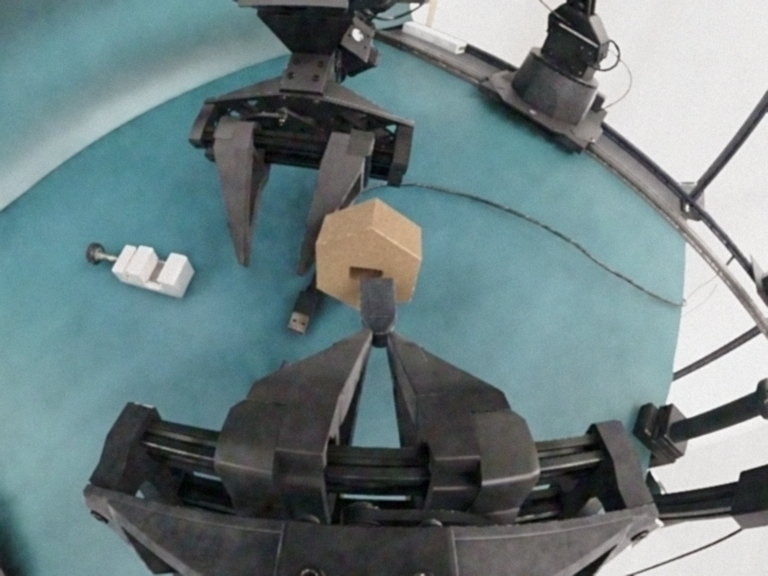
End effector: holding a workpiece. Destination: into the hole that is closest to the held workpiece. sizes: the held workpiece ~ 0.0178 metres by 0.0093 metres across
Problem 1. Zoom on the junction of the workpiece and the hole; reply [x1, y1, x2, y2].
[290, 230, 440, 380]
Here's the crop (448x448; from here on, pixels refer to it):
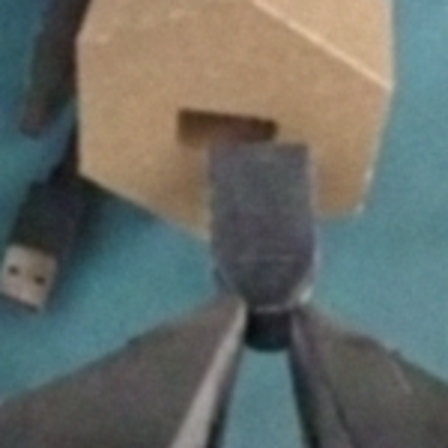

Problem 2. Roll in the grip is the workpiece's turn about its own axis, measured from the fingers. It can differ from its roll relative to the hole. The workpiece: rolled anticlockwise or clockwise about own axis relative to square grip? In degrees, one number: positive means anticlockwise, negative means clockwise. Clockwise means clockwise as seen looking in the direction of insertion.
-3

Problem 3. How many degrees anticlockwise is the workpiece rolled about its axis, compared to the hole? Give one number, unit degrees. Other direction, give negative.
2

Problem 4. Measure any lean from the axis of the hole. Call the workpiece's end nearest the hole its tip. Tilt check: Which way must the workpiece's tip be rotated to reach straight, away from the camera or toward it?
The tip must be rotated 12° away from the camera.

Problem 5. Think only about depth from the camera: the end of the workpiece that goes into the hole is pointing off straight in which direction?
Toward the camera

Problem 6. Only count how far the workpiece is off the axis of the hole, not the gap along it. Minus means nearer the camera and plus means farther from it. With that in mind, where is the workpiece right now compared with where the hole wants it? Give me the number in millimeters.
-5.9 mm

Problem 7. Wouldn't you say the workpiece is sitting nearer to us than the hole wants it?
Yes

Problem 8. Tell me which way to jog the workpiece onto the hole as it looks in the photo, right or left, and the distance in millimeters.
Left, 5.9 millimeters

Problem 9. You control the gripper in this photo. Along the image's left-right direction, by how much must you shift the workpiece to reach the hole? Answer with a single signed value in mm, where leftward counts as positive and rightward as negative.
+5.9 mm

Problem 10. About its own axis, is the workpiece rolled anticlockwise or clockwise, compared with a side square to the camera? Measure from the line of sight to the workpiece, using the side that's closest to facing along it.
Clockwise
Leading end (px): (257, 156)
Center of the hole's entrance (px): (226, 133)
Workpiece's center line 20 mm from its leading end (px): (263, 260)
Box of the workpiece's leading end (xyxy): [206, 140, 310, 171]
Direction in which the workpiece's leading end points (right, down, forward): [-0.06, -0.85, 0.53]
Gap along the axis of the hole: 1.06 cm
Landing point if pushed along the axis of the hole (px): (262, 114)
